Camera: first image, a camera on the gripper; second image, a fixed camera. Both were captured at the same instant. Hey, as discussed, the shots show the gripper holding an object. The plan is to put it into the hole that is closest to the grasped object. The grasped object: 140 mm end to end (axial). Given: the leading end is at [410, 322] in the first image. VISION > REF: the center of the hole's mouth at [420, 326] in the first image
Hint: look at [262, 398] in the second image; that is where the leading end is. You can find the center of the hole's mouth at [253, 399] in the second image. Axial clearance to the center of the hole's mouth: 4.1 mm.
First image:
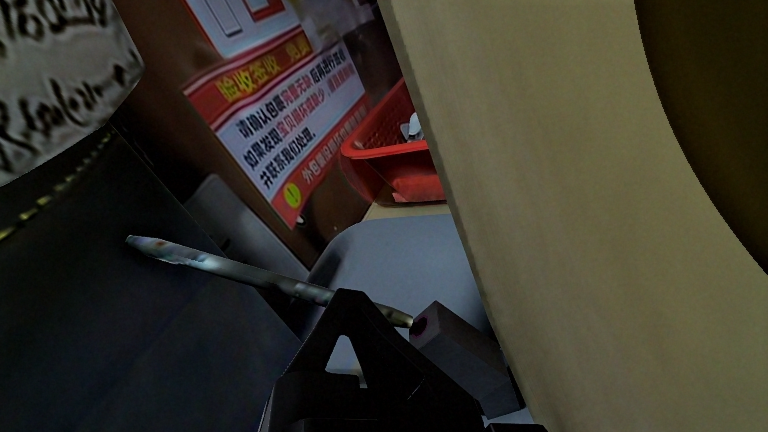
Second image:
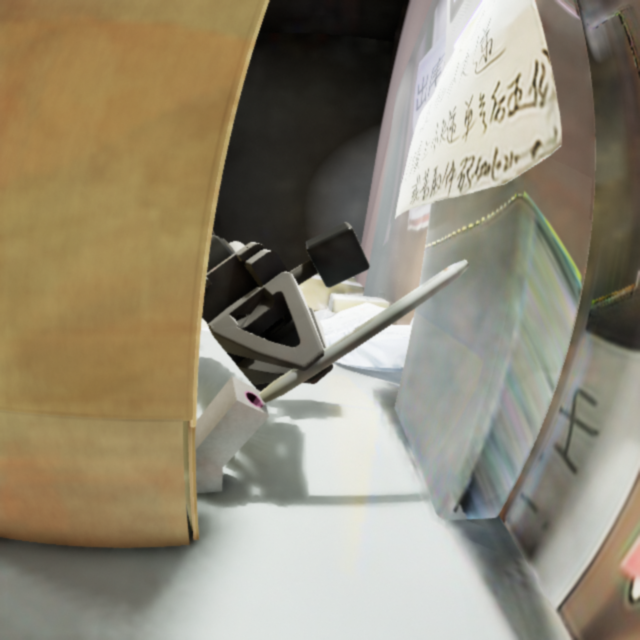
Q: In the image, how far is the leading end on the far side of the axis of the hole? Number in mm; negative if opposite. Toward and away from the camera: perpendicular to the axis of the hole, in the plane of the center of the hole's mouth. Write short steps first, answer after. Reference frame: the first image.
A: The first image: leading end at [410, 322], hole at [420, 326]
The second image: leading end at [262, 398], hole at [253, 399]
Let g be the gap along the axis, d the offset away from the first image's camera, and s the offset downward in the first image
s ≈ 0.8 mm
In the first image it looks 5.0 mm out along the axis: 0.87 g + 0.49 d = 5.0
In the second image it looks 3.0 mm across the axis (right is positive): 0.91 d + 0.42 s = 3.0
Solving: g = 4.1 mm, d = 2.9 mm
Answer: 2.9
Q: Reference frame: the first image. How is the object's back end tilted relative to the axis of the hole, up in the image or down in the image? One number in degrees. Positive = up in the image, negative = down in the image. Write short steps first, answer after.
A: Leading end at [410, 322]
50 mm back along its center line: [316, 294]
If it were straight, that would be at [331, 268]
The difference has a component of 31.0 px down in the image
At about 2.14 px/mm, that's 31.0 / 2.14 = 14.5 mm
Its back end leans asin(14.5 / 50) = 17° that way, so its leading end points up in the image
Answer: -17
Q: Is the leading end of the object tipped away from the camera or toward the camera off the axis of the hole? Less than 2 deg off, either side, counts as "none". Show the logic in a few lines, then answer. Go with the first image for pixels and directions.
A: If it were straight, the object would be seen about 62° from end-on
It's seen about 74° from end-on
Its back end leans 74 - 62 = 12° away from the camera, so its leading end points toward the camera
Answer: toward
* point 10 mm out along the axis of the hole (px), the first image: [405, 316]
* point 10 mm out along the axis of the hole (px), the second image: [264, 386]
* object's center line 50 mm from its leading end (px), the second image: [341, 347]
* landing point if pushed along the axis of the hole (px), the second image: [257, 403]
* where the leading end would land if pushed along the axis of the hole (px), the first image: [416, 326]
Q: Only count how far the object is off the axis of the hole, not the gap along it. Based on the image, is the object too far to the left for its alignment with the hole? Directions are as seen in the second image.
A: No
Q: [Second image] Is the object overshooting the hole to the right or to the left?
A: right
